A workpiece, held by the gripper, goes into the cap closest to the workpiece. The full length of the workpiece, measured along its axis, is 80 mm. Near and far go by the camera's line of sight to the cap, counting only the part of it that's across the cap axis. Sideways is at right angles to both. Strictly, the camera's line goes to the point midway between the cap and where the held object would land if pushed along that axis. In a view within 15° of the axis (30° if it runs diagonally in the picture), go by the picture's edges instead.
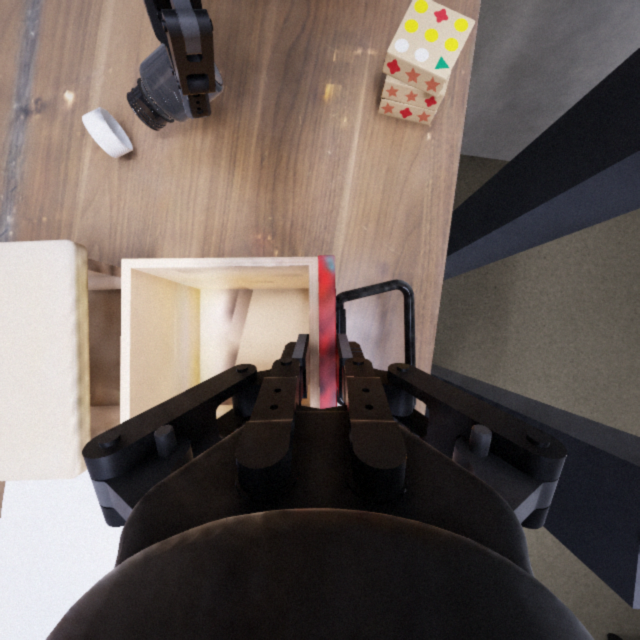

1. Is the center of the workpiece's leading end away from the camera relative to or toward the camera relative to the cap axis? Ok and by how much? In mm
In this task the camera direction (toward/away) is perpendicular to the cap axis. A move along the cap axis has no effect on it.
Unclear from this view: somewhere between 9 mm toward and 6 mm away. I'd look again from closer, or from another side.
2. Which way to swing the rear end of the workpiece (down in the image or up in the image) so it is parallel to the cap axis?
Down
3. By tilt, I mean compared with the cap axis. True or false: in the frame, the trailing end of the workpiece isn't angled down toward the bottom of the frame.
True
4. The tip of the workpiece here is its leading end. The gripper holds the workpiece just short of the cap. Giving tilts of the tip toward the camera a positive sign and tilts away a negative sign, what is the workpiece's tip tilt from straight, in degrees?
-16°
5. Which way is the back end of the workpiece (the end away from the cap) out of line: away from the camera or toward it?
Toward it
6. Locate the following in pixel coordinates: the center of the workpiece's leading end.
(143, 112)
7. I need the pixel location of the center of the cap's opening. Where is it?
(117, 129)
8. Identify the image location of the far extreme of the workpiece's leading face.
(149, 108)
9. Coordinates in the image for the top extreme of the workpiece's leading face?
(127, 92)
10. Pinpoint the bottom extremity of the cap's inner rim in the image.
(131, 148)
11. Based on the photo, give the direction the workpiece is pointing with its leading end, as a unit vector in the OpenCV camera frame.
[-0.89, 0.35, 0.31]
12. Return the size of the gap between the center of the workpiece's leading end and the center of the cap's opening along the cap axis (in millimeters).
32 mm
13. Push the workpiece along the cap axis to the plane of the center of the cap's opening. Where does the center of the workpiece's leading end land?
(114, 127)
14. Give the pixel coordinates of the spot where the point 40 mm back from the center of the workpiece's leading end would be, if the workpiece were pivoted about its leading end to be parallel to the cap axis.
(181, 94)
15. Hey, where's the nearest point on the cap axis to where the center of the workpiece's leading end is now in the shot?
(146, 115)
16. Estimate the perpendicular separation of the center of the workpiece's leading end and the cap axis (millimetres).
4 mm
